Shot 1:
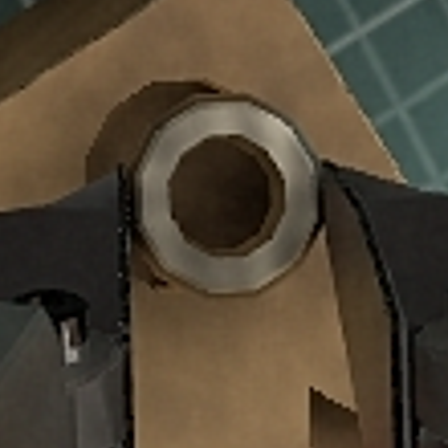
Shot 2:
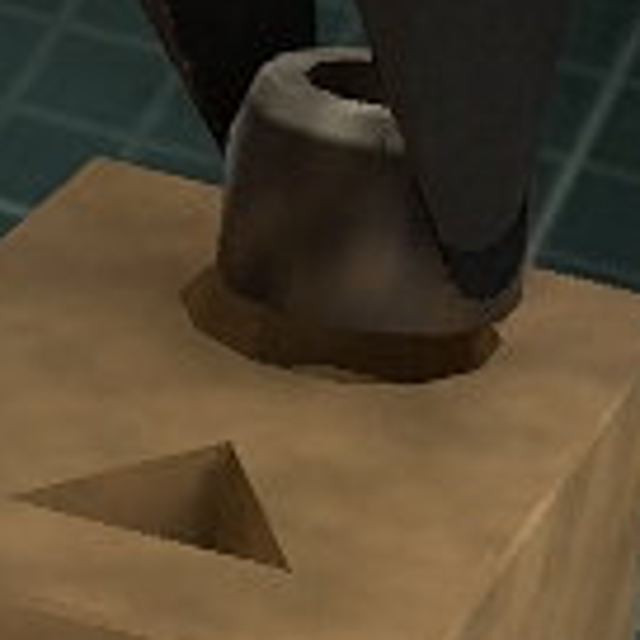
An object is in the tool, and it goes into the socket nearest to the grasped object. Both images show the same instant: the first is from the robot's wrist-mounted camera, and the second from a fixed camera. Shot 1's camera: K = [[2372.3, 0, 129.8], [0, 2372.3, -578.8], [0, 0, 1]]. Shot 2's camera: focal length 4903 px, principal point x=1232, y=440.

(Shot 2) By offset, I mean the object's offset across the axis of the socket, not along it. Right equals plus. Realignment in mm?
-1.4 mm
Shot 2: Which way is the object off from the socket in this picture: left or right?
right
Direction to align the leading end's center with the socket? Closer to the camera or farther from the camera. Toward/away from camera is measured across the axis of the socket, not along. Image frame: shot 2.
farther
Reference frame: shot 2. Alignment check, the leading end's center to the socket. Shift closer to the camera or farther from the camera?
farther
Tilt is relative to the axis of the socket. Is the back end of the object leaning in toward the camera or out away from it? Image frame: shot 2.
away
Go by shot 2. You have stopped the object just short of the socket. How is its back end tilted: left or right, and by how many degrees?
Left, 2.2°
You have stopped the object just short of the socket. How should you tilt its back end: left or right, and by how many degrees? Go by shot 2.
Right, 2.2°
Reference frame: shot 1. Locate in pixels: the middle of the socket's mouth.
x=185, y=184
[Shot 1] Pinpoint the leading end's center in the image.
x=220, y=195
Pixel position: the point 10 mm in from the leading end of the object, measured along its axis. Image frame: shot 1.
x=225, y=195
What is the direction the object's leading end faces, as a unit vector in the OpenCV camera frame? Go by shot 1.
[-0.01, 0.31, 0.95]
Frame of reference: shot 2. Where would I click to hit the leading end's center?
x=369, y=284
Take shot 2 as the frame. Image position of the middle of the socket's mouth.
x=341, y=317
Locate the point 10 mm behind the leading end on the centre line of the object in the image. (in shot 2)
x=387, y=131
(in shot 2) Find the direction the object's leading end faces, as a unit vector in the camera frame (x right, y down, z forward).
[-0.16, 0.94, 0.31]
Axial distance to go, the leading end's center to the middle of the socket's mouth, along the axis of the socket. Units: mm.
3.6 mm
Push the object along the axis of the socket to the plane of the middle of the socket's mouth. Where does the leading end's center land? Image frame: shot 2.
x=361, y=338
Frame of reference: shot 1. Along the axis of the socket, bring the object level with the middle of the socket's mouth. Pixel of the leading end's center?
x=215, y=194
